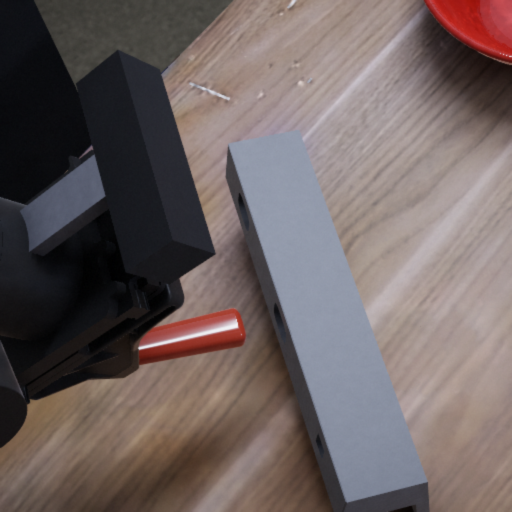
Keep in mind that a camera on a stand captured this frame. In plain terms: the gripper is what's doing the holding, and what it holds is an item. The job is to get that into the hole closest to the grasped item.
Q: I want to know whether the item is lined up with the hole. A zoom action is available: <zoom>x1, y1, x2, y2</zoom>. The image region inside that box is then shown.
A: <zoom>90, 180, 320, 410</zoom>
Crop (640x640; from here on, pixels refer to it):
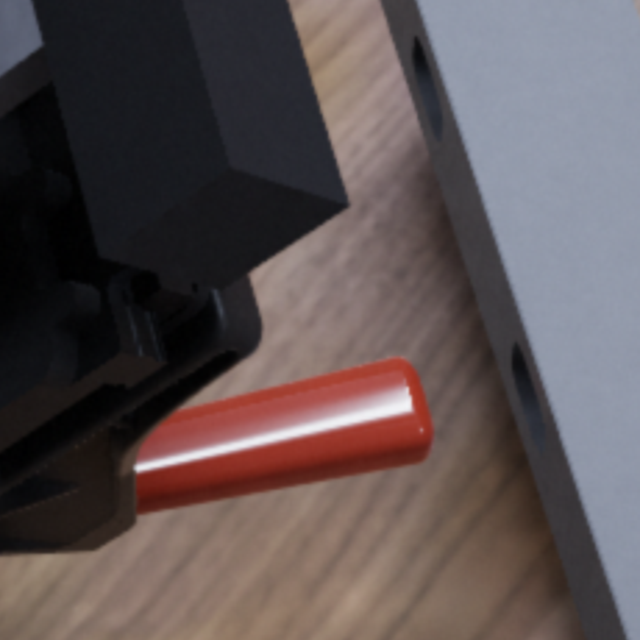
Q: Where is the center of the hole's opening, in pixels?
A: (528, 398)
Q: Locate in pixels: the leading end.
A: (426, 406)
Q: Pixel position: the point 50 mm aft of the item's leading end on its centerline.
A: (167, 463)
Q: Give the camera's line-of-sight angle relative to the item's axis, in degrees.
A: 80°
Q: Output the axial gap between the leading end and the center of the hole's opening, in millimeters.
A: 22 mm
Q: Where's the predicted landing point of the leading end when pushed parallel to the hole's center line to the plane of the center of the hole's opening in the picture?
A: (536, 381)
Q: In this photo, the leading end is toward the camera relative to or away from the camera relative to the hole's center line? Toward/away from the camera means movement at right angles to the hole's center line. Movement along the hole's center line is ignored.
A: Toward
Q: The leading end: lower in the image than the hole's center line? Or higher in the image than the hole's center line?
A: Higher
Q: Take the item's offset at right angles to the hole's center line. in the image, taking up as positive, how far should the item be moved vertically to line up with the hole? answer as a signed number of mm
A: -3 mm
